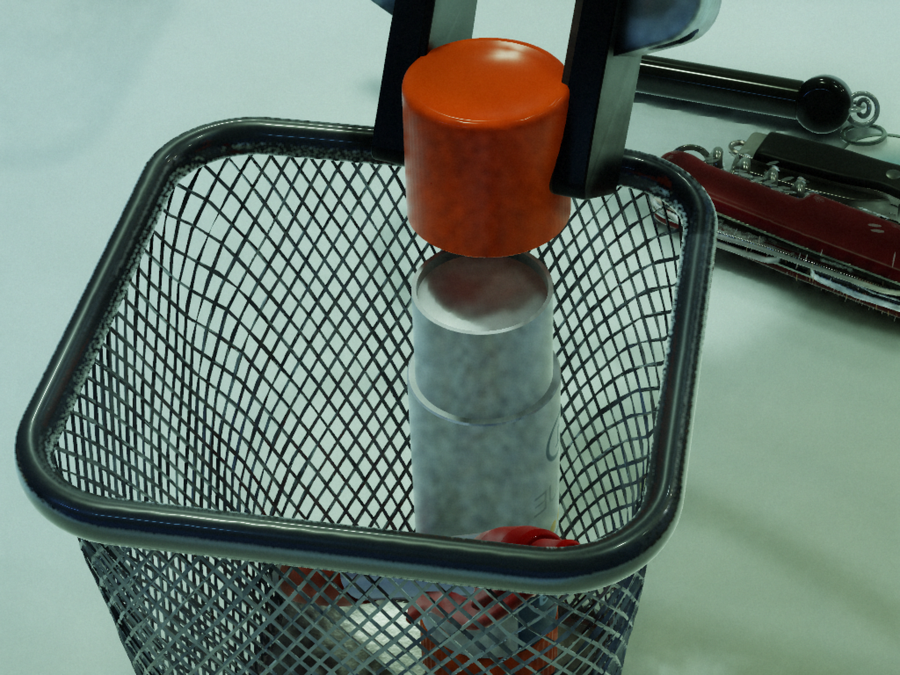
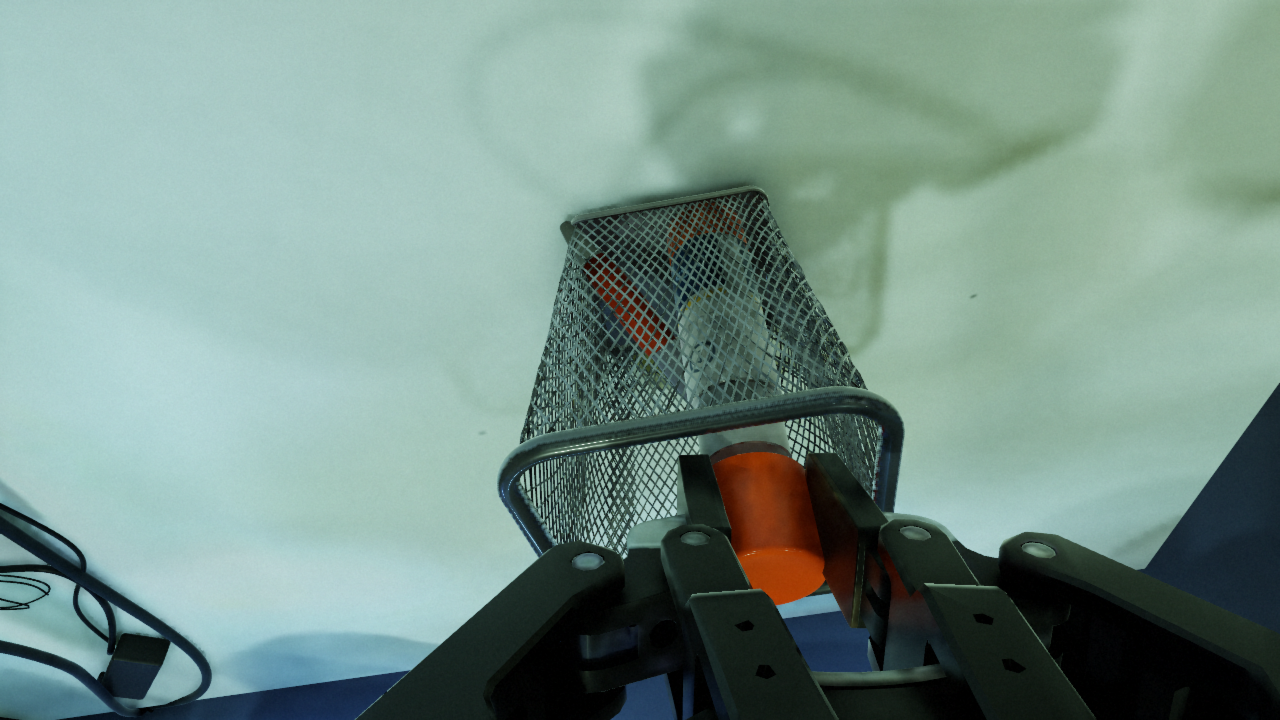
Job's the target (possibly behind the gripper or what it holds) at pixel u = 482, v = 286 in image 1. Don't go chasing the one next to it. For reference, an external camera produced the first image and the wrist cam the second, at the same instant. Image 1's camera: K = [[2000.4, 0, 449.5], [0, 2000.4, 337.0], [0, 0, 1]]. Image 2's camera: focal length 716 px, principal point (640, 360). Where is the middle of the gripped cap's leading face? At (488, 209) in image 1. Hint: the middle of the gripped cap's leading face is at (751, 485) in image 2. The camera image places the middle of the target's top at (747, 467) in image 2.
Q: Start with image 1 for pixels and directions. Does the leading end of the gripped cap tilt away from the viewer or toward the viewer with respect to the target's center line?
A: toward
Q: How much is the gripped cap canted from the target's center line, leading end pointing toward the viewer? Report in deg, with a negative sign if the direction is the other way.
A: 3
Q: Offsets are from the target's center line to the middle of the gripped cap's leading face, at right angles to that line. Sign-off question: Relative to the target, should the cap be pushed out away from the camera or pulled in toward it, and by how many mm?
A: In toward the camera, 7.7 mm
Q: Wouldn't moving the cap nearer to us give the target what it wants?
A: Yes
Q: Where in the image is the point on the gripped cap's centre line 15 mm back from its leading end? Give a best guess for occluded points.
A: (487, 133)
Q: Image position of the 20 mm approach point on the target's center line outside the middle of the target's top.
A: (480, 190)
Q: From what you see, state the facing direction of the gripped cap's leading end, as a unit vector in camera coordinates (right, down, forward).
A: [0.03, 0.77, 0.63]
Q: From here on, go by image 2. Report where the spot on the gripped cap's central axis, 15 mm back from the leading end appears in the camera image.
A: (760, 539)
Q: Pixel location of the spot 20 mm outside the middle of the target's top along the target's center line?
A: (760, 536)
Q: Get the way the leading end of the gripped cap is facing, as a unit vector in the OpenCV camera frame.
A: [-0.04, -0.72, 0.70]
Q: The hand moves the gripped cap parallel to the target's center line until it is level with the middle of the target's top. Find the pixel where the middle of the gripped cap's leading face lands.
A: (744, 450)
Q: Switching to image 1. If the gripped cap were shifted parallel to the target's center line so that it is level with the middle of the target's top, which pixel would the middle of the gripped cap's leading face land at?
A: (489, 256)
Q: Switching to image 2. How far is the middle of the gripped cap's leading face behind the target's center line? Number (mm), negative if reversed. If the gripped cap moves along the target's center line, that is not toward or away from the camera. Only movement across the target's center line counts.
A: -7.8
